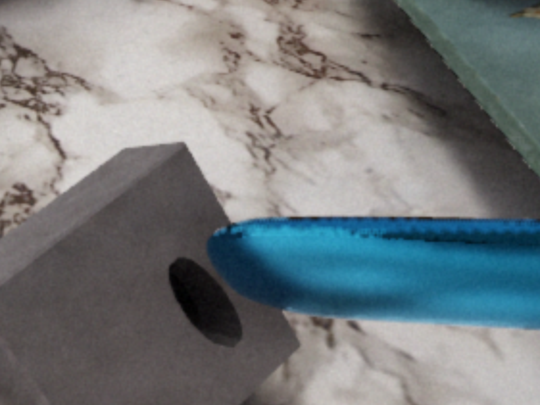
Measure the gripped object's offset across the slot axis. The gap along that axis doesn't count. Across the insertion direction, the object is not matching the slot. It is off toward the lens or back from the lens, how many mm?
Toward the lens, 8.8 mm.
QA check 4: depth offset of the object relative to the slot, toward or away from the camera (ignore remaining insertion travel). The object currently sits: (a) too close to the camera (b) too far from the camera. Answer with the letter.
a
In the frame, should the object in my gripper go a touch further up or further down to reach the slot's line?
down
